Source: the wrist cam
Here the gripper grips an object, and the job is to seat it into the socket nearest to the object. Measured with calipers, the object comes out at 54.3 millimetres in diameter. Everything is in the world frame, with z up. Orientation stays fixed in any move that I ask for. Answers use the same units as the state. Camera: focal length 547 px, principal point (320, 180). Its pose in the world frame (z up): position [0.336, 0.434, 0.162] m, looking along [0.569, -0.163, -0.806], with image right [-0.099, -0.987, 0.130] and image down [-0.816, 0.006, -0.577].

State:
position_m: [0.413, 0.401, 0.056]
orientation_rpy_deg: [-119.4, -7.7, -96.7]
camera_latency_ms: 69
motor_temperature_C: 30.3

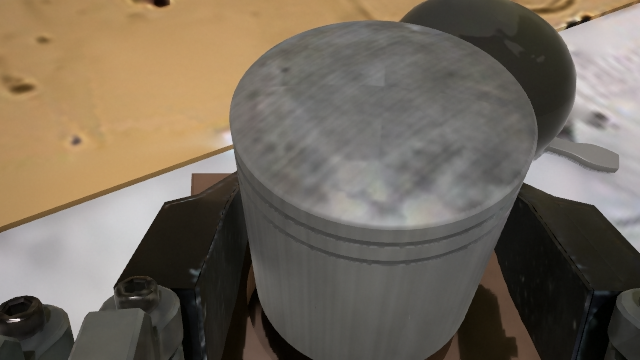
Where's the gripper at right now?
[0.413, 0.401, 0.056]
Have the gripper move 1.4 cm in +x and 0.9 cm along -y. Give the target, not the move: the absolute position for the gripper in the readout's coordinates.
[0.427, 0.392, 0.056]
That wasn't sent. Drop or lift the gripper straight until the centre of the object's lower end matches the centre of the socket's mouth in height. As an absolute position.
[0.413, 0.401, 0.048]
